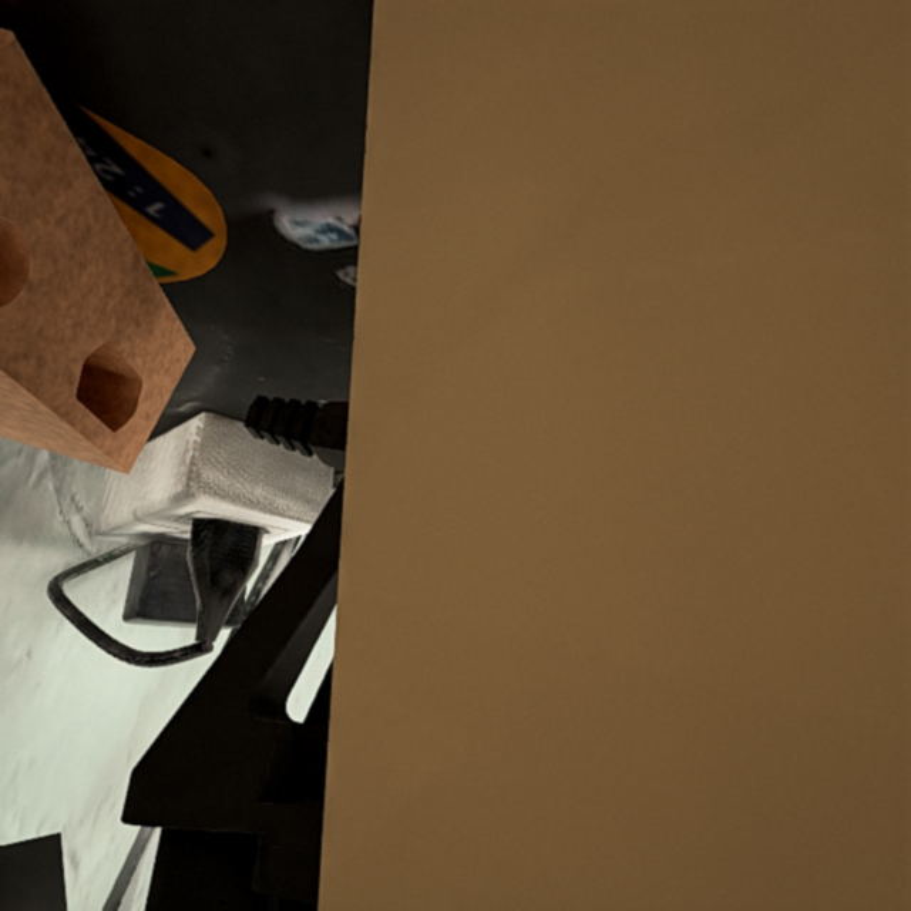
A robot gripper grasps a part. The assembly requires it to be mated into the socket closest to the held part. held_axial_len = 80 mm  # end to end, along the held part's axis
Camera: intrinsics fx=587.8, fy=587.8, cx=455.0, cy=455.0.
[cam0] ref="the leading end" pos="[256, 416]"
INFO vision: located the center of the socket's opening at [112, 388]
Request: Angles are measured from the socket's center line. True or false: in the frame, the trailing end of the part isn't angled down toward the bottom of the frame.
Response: True

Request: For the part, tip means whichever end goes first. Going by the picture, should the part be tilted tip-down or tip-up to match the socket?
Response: tip-up

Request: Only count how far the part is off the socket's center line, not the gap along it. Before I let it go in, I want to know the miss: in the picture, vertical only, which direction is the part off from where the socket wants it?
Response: Up

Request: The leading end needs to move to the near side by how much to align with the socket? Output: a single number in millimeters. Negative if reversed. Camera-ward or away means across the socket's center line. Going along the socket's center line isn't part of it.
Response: 13.0

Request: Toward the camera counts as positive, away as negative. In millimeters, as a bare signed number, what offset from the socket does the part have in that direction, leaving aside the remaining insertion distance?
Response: -13.0

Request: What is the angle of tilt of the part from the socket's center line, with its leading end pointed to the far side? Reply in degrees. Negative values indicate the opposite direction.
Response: 10

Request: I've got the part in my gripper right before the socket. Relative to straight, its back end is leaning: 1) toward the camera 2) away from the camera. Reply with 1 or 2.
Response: 1
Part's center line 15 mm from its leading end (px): [310, 429]
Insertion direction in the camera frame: [-0.96, -0.29, 0.01]
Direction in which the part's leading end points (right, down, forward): [-0.96, -0.22, 0.18]
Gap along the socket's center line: 29.6 mm
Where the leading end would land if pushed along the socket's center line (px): [146, 383]
